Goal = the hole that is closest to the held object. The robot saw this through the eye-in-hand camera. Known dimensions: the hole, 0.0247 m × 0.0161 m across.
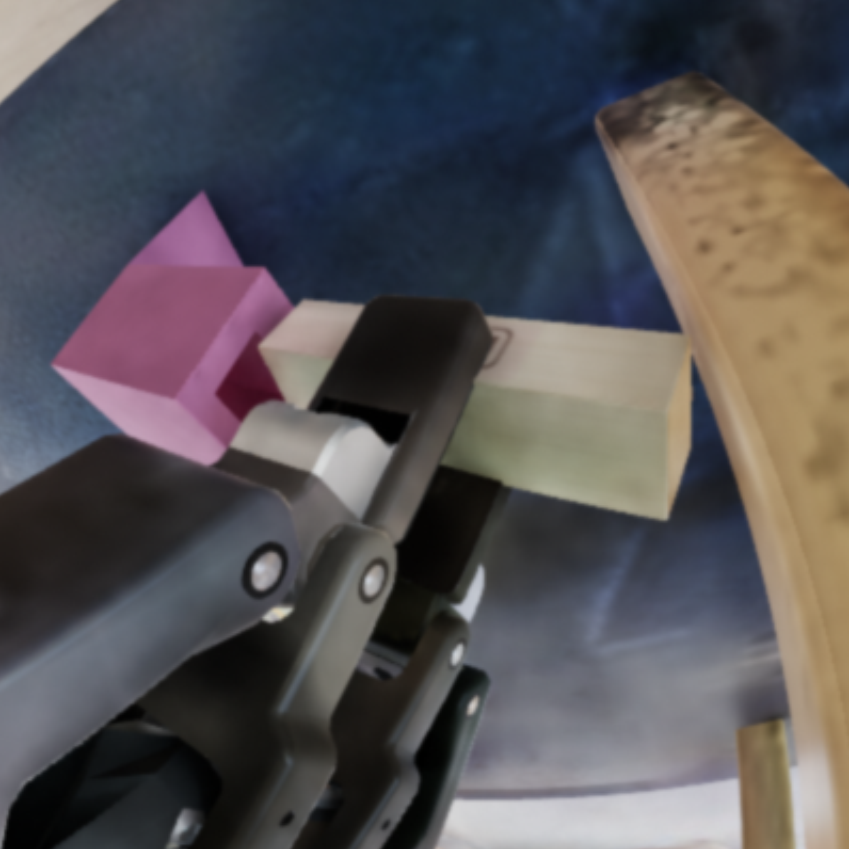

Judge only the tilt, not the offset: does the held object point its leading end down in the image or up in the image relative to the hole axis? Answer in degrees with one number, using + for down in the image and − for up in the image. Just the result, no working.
-1.3

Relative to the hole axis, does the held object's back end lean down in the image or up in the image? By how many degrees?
1.3° down

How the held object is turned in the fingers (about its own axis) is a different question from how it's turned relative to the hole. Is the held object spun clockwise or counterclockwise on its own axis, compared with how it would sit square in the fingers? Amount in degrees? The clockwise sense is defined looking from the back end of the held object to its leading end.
12.1° clockwise

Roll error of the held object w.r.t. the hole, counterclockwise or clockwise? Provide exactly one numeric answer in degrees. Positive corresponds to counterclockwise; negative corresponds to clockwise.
-11.6

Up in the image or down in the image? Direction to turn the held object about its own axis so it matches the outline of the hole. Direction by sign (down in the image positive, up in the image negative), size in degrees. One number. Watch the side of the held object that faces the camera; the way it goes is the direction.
11.6

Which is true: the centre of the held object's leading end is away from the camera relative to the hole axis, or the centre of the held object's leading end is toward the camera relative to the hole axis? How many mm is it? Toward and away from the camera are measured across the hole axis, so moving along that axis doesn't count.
2.6 mm away

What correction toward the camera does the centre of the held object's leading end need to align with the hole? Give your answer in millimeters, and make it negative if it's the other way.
2.6

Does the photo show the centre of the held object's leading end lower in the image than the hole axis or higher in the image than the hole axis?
higher

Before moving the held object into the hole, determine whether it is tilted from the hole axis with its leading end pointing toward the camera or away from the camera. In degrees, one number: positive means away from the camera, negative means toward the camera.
1.4

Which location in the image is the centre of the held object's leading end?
(302, 367)

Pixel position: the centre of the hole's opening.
(266, 397)

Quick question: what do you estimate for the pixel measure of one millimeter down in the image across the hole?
4.8

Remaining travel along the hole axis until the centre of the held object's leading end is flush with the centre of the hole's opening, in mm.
6.0 mm

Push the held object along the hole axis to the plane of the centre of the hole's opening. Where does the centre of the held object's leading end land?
(281, 364)
